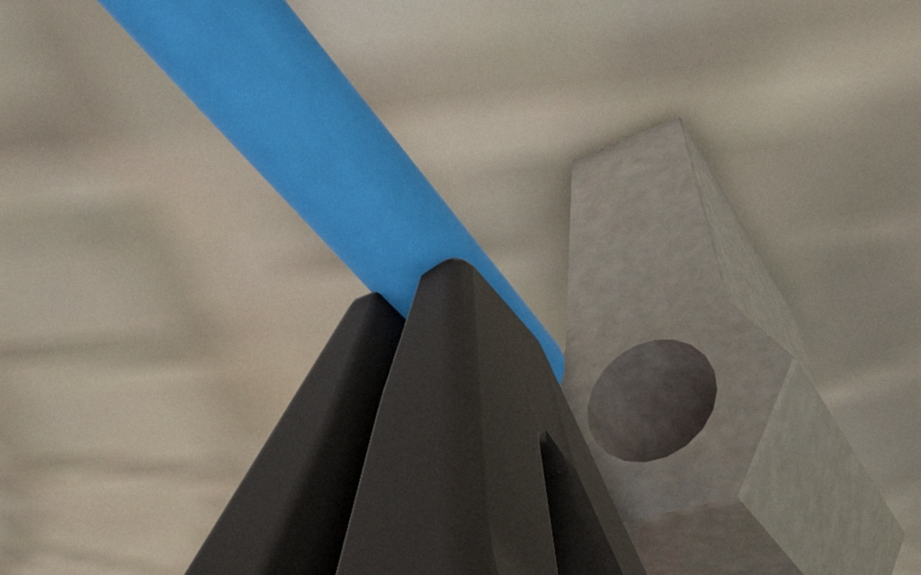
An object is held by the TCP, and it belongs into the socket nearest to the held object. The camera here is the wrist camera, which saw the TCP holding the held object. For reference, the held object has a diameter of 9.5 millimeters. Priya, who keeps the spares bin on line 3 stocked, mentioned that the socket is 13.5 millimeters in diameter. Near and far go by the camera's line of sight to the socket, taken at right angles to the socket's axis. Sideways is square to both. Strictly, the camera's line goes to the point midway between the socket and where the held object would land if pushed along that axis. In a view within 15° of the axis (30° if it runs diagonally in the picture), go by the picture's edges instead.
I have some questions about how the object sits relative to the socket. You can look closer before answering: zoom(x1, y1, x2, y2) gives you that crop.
zoom(330, 0, 900, 570)
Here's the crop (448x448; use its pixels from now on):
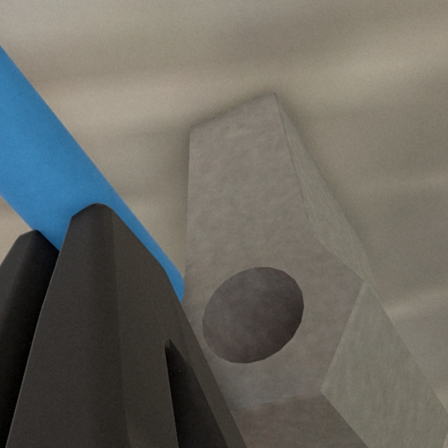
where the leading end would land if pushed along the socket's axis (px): [186, 333]
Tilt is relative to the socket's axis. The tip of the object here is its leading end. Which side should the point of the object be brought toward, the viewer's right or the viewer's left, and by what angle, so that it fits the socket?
The viewer's right, 3°
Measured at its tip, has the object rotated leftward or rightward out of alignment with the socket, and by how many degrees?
Leftward, 3°
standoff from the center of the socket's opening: 9.4 mm
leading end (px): [151, 298]
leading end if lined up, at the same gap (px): [218, 275]
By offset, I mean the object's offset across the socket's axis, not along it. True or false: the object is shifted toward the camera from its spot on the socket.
False
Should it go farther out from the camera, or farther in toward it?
Farther in toward the camera, 4.7 mm.
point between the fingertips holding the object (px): [91, 248]
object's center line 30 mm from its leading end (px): [20, 147]
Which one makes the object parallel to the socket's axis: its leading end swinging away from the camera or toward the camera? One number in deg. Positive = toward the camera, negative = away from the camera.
+5
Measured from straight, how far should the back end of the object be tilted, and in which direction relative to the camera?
5°, away from the camera
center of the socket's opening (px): [251, 313]
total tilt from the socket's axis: 6°
